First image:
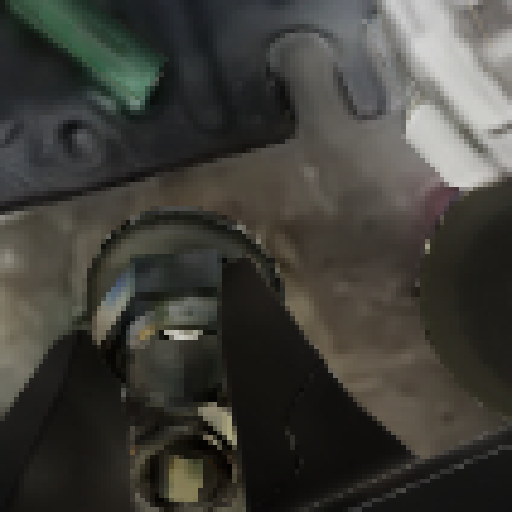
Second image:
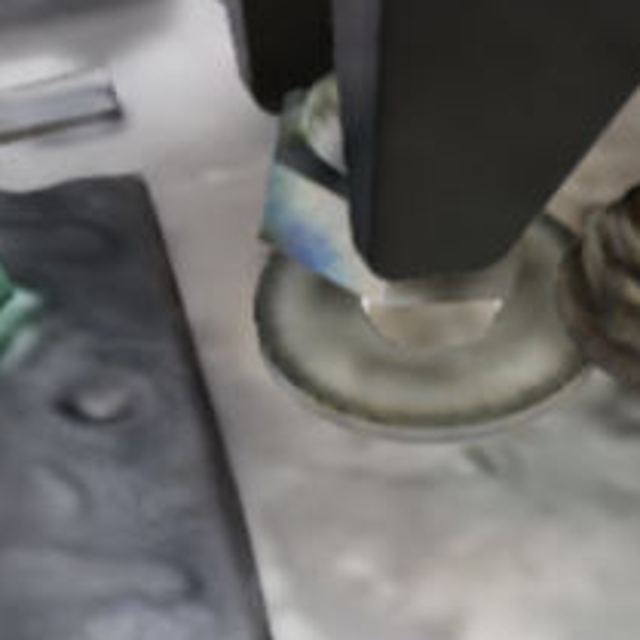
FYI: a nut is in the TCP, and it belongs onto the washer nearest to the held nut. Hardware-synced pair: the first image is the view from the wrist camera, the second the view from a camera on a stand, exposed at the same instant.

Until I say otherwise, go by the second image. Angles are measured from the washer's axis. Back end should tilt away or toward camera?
toward
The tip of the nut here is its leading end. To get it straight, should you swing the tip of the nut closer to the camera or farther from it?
farther
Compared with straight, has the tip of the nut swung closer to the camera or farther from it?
closer
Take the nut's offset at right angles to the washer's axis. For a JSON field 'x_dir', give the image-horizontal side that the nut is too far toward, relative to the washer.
left
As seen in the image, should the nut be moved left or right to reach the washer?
Right
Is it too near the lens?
No
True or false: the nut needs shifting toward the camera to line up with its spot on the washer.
True
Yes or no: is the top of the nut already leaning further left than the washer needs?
no
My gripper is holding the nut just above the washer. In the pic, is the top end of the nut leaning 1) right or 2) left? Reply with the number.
1
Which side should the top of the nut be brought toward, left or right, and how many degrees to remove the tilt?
Left, 15.5°
